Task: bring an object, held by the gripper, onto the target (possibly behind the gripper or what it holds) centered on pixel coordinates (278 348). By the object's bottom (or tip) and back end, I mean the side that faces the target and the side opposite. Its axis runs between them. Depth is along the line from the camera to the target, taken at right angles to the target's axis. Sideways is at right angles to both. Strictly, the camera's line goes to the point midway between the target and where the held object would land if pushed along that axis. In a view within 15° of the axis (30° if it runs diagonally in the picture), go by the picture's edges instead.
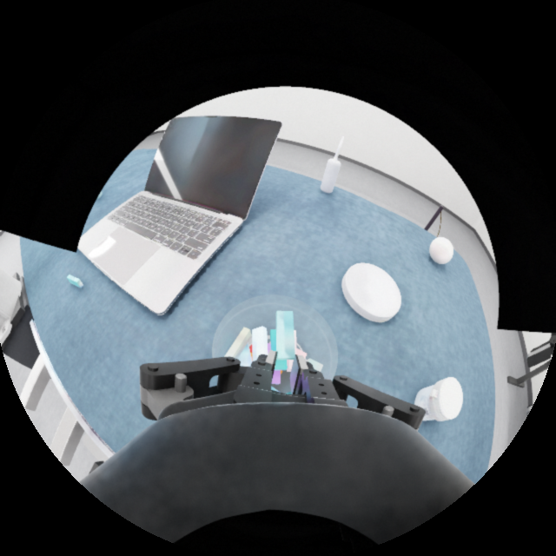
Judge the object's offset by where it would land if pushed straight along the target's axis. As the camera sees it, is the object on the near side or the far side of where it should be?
the far side
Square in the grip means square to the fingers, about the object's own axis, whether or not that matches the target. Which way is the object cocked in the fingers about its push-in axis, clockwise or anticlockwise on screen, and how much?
anticlockwise, 11°
